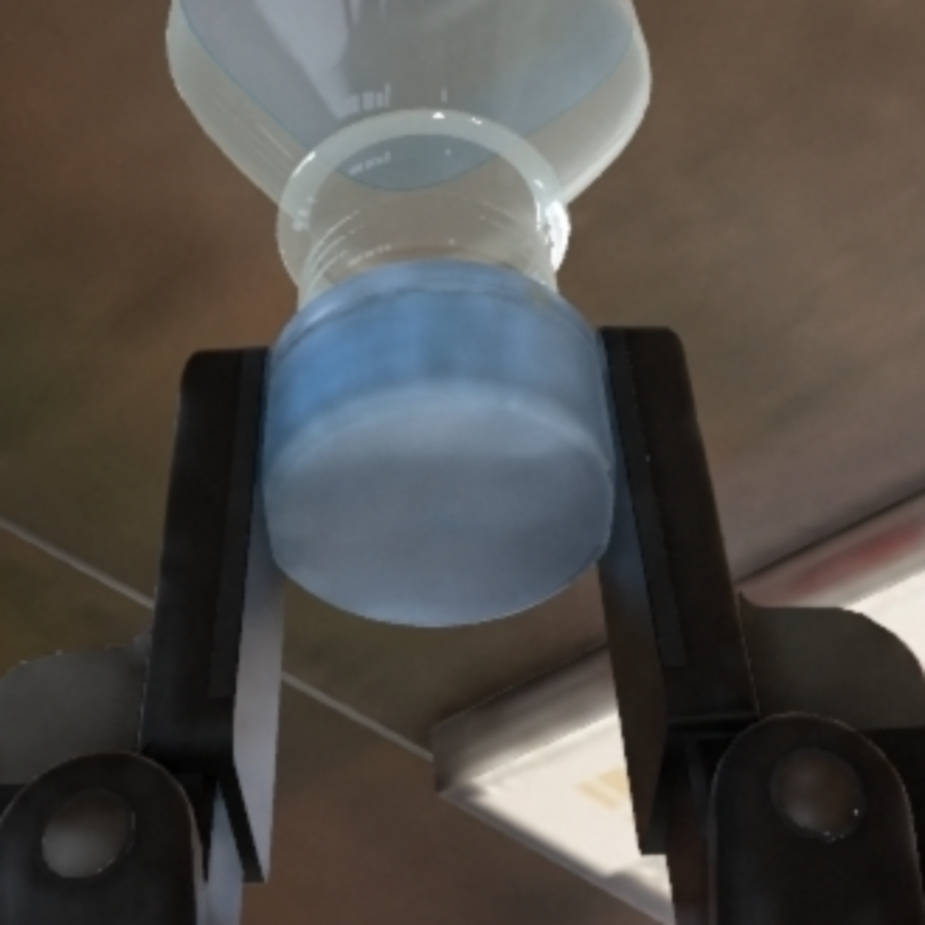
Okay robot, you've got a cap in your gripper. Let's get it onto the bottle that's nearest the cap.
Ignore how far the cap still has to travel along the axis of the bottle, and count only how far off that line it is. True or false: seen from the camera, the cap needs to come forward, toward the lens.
False

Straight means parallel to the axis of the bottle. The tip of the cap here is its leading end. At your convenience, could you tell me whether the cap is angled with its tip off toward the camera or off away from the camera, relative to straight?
Away
